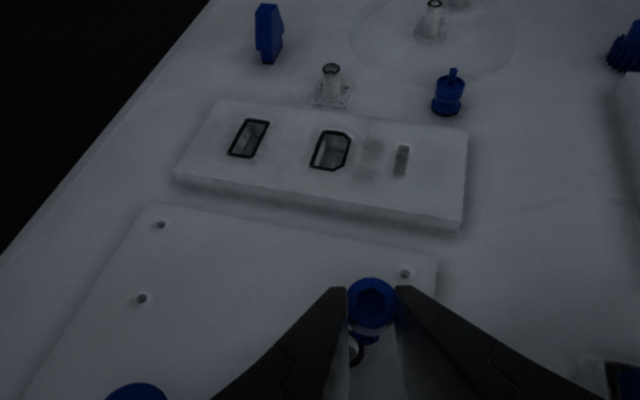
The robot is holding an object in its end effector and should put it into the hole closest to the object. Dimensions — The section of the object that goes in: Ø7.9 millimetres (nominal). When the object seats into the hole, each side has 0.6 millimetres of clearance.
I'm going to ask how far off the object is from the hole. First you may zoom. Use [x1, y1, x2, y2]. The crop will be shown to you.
[290, 280, 410, 400]
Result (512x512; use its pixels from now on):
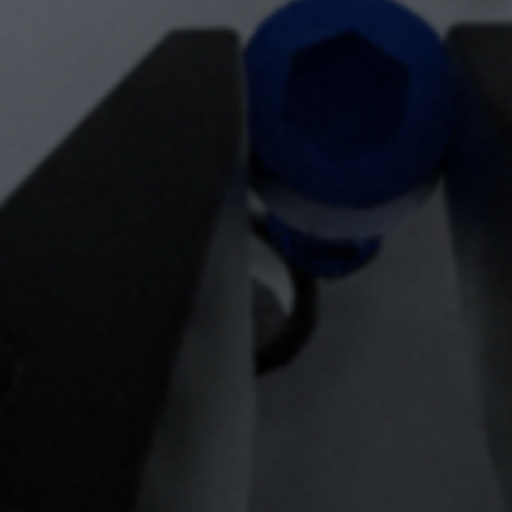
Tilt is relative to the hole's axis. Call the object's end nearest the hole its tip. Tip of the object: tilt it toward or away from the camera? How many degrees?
Toward, 8°
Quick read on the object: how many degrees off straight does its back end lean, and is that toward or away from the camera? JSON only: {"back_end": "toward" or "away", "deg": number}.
{"back_end": "toward", "deg": 8}
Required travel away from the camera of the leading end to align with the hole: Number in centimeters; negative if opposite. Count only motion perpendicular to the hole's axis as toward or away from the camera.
-0.3
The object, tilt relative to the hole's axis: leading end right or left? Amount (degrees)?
1° left
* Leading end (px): [325, 220]
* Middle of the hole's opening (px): [226, 290]
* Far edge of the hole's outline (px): [230, 225]
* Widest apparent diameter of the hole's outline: 133 px
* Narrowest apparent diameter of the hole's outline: 129 px
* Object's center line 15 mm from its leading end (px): [336, 158]
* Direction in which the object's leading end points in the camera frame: [0.05, 0.51, 0.86]
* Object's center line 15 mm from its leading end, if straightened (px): [334, 124]
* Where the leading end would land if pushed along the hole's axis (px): [321, 258]
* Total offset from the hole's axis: 0.7 cm
